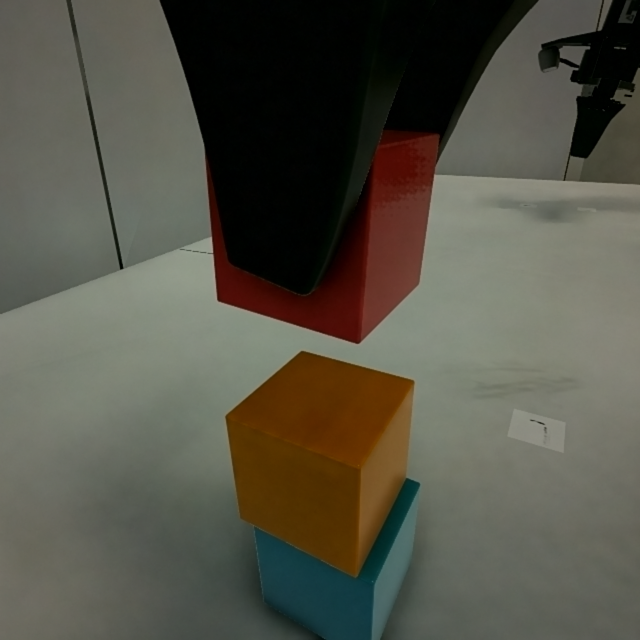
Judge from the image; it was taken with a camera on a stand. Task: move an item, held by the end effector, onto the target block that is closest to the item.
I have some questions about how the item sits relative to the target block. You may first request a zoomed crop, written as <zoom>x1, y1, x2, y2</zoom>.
<zoom>150, 210, 450, 510</zoom>
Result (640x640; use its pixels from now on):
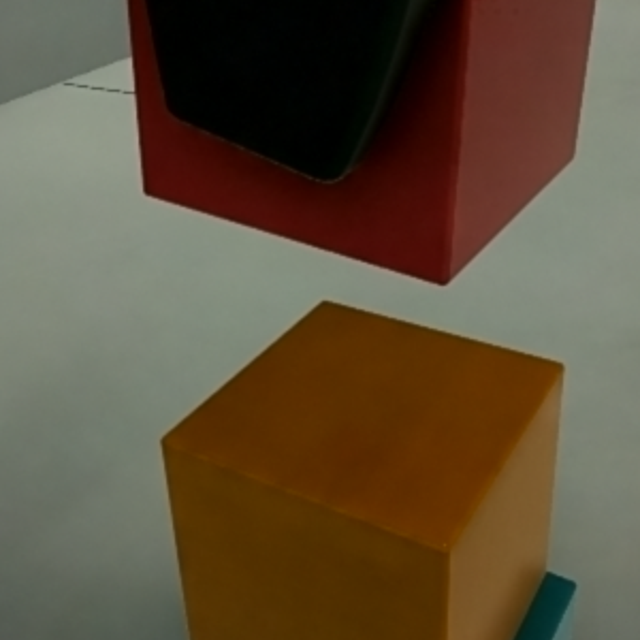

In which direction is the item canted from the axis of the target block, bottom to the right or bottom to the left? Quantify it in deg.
3 degrees left

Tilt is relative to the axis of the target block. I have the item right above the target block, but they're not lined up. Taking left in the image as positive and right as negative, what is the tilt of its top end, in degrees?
-3°

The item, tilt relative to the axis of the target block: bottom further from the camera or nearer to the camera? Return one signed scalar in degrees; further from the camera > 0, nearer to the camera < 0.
1

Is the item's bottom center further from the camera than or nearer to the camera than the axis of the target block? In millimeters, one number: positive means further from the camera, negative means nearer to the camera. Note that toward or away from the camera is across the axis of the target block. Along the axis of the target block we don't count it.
7.3

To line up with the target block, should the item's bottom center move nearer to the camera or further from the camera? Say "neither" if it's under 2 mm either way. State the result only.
Nearer

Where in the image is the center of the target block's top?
x=373, y=397

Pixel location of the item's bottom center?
x=371, y=178

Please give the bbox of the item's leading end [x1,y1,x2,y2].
[140, 104, 575, 292]

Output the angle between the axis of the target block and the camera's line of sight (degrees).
54

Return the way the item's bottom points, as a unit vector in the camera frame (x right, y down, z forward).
[-0.03, 0.89, 0.46]

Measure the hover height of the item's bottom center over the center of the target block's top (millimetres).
28.5

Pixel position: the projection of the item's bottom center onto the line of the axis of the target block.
x=370, y=202
